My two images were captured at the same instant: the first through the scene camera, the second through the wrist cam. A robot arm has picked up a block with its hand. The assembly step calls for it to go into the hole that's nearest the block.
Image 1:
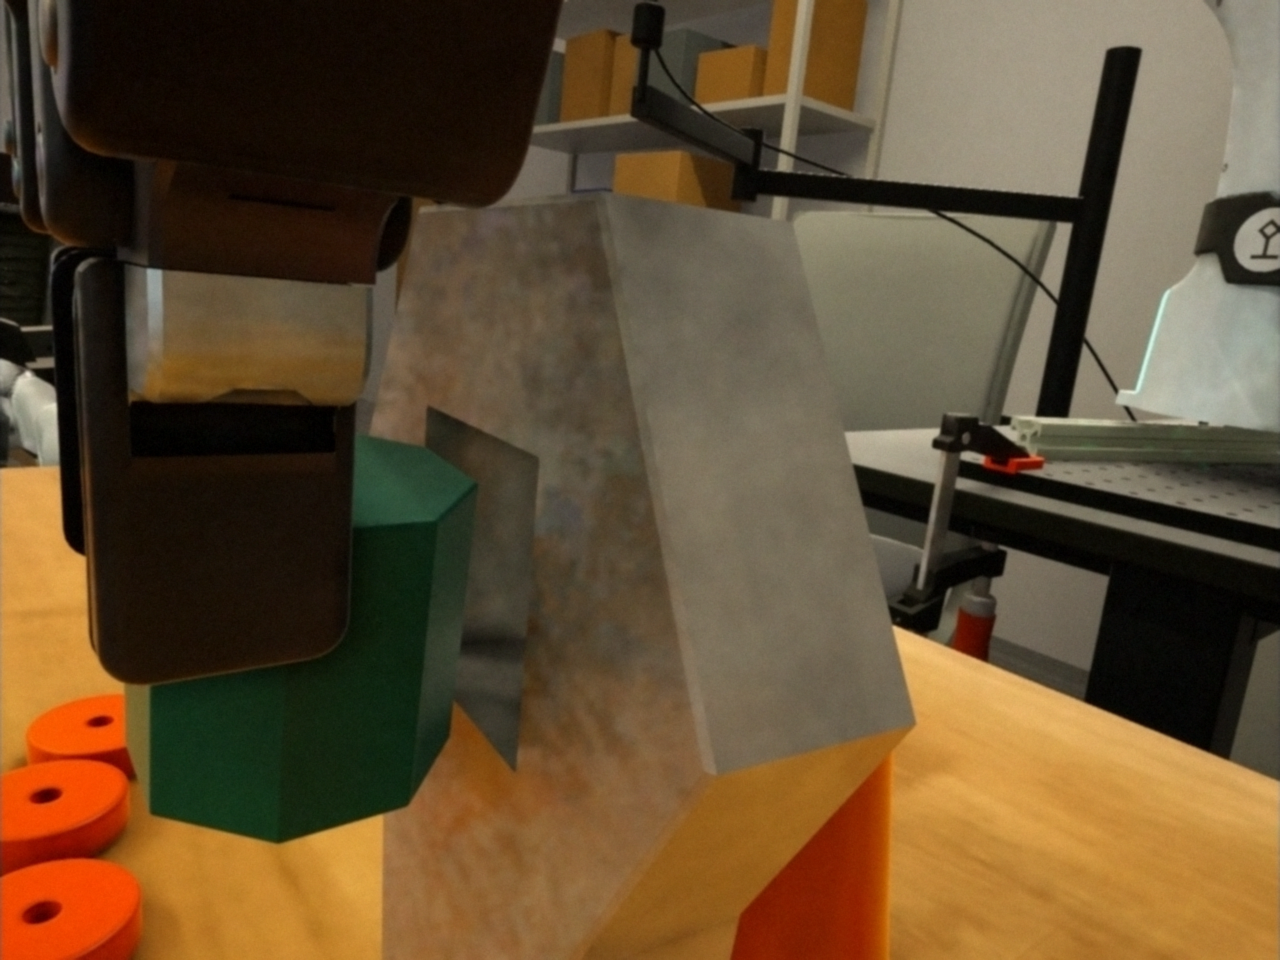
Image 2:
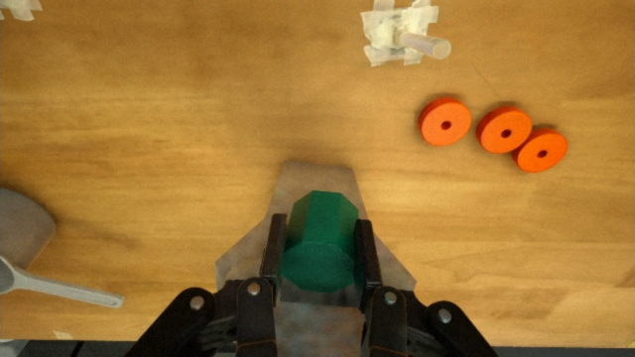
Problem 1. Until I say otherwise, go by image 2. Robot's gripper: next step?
Tilt the block's rear end 7 degrees right, pivoting on its leading end. Twist it 6 degrees counterclockwise, as seen from its rear end. Move the block 0.0029 m towards the camera. Then push it straight in.

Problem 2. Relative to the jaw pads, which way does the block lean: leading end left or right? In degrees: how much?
3 degrees right

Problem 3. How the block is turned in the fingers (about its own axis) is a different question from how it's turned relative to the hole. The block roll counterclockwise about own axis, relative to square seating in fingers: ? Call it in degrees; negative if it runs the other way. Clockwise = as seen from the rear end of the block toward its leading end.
-6
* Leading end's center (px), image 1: (438, 592)
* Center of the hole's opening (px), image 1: (466, 571)
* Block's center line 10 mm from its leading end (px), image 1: (369, 603)
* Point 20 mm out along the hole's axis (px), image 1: (320, 584)
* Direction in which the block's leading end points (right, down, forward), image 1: [0.78, -0.06, 0.63]
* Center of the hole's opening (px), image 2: (318, 271)
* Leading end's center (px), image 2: (320, 262)
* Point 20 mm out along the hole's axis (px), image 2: (324, 248)
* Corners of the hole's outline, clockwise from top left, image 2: (286, 240), (350, 246), (357, 308), (279, 301)
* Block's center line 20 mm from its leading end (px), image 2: (321, 238)
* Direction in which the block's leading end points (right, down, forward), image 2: [-0.03, 0.80, 0.59]
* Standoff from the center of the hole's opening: 0.0039 m
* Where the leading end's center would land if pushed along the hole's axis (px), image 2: (319, 267)
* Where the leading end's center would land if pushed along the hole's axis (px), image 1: (465, 590)

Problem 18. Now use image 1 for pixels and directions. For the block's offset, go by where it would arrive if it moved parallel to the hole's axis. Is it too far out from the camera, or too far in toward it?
Too far out from the camera, 1.2 mm.

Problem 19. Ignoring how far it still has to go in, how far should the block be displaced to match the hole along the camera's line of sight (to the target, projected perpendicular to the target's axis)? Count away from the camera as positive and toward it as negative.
-1.2 mm
